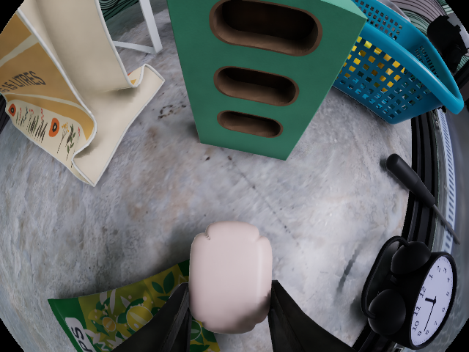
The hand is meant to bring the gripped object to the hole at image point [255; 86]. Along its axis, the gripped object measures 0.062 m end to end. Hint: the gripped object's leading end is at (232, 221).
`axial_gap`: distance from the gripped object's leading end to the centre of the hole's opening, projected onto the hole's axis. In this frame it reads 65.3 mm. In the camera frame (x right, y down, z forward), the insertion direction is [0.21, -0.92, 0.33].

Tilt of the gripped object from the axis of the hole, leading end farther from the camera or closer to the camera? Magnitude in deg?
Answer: 1 degree farther
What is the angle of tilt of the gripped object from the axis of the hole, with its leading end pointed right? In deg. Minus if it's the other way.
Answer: -10
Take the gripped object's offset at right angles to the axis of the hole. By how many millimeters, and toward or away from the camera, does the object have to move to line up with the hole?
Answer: 28.9 mm toward the camera.
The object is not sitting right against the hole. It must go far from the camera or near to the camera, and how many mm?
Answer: Near to the camera, by 28.9 mm.
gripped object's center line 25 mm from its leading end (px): (230, 268)
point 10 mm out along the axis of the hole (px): (252, 99)
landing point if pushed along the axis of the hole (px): (254, 119)
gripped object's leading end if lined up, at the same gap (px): (227, 211)
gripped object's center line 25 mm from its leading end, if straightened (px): (221, 267)
